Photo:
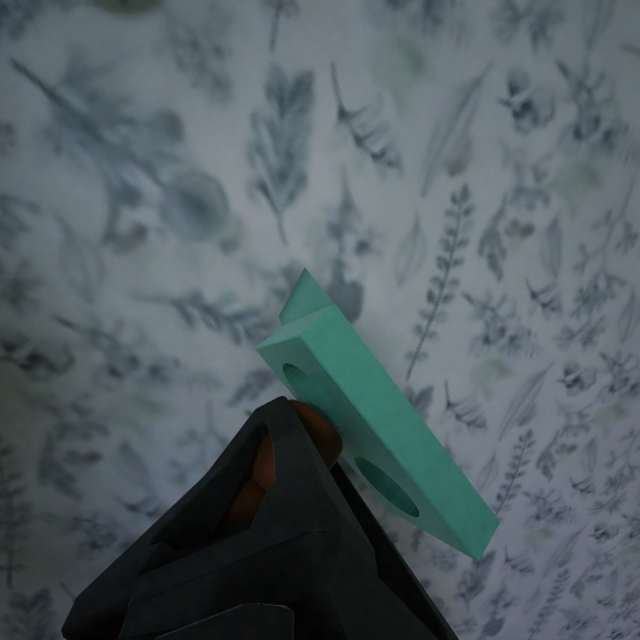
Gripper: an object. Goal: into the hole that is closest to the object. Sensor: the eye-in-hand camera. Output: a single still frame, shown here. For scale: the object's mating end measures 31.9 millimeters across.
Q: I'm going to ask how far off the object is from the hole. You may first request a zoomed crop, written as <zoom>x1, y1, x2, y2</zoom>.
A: <zoom>170, 340, 440, 610</zoom>
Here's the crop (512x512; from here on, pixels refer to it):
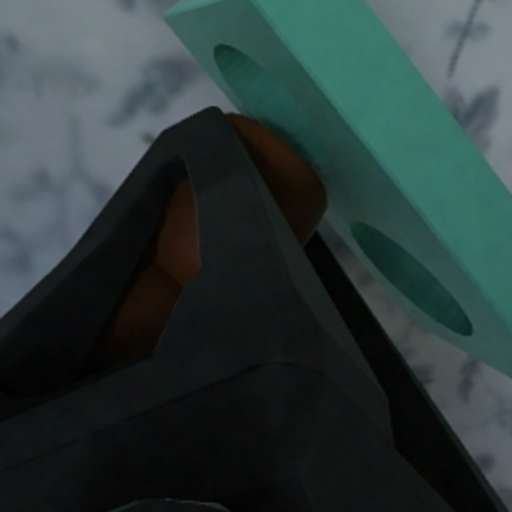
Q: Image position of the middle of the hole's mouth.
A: (268, 104)
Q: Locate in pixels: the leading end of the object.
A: (274, 157)
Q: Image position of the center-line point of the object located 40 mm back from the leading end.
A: (146, 321)
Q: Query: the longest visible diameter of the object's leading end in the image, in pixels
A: 141 px
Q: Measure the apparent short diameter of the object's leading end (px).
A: 38 px
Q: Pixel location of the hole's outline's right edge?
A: (325, 163)
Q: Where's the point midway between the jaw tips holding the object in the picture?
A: (235, 172)
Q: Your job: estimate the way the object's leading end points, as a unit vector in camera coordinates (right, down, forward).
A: [0.60, -0.64, 0.48]
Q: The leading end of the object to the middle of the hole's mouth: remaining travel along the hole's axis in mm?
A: 4 mm
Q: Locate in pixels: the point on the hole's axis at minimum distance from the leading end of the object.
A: (255, 117)
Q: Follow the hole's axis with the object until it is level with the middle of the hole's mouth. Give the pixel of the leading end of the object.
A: (286, 144)
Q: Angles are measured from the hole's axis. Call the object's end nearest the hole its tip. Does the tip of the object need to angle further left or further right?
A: Further right
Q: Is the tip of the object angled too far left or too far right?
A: Too far left
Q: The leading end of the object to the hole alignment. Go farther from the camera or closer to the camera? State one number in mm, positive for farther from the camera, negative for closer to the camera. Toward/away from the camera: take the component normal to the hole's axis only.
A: -13
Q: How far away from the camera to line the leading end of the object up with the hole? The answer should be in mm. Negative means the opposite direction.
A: -13
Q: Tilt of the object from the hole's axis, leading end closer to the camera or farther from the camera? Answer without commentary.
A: Farther
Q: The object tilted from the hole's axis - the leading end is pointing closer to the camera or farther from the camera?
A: Farther
